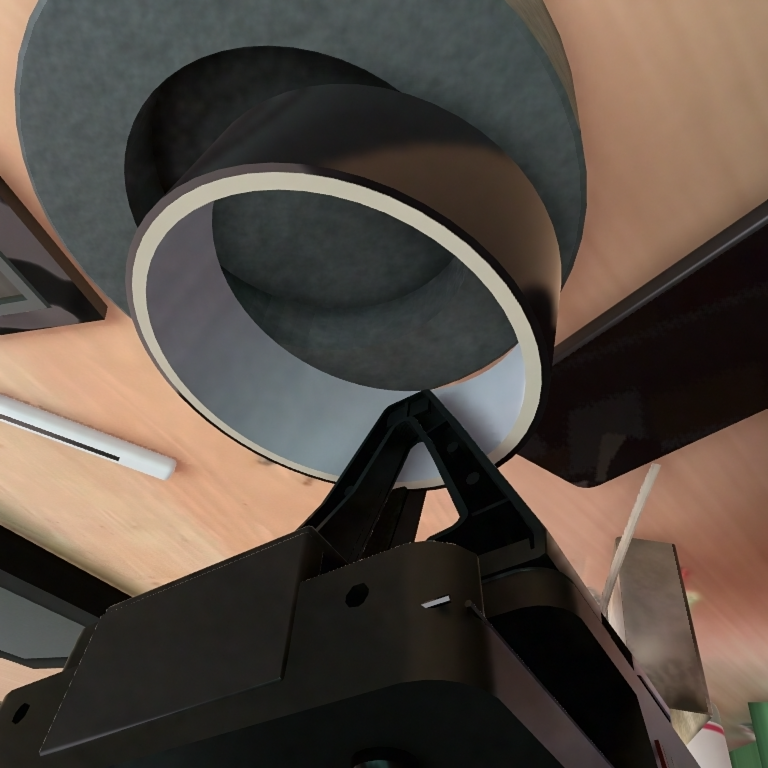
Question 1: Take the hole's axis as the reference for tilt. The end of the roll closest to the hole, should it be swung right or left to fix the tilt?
It should be swung left.

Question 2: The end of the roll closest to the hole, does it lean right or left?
It leans right.

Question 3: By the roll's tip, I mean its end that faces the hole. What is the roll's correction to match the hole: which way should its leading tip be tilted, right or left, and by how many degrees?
Left, 8 degrees

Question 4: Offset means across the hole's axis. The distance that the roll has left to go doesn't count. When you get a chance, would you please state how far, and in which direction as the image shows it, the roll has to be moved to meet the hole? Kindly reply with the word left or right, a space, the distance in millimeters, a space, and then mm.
left 18.5 mm
